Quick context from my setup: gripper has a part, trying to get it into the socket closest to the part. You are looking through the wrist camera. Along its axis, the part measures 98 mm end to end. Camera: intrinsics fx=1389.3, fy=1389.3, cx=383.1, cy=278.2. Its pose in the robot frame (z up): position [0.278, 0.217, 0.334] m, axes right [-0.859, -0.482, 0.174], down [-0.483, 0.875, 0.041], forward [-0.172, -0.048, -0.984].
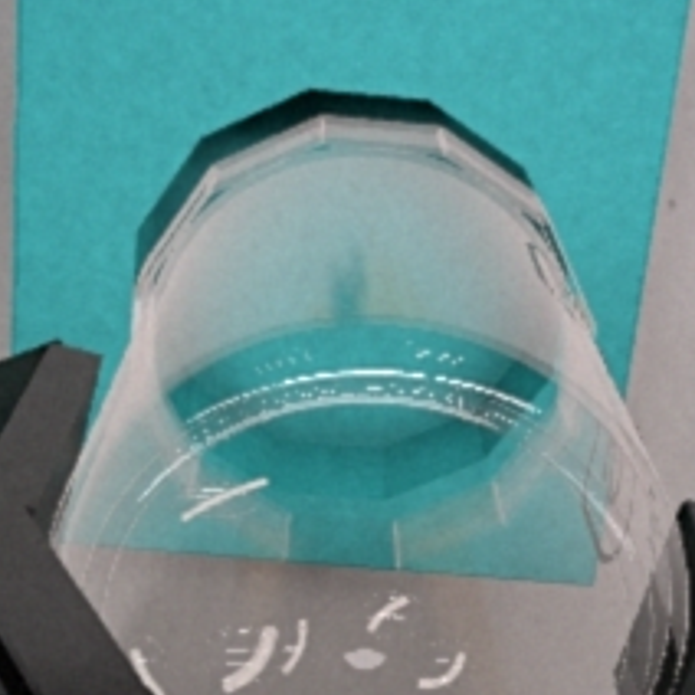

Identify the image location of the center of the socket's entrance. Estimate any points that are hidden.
(348, 304)
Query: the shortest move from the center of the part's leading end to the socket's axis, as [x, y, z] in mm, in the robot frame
[3.5, -1.7, 0.6]
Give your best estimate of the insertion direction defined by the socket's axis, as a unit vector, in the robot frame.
[0.00, -0.31, -0.95]
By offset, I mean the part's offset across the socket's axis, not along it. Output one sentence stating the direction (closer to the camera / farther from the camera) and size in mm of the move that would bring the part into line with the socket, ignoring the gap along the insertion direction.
Move it 3.3 mm closer to the camera.
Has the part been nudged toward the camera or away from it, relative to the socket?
Away from it
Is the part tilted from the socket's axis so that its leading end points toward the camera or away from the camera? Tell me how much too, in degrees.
0°
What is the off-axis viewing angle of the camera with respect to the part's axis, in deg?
20°
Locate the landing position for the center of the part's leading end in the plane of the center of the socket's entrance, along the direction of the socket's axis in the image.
(360, 322)
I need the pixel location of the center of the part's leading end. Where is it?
(360, 330)
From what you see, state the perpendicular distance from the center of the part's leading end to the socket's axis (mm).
3.9 mm
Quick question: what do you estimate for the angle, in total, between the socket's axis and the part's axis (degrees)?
0°
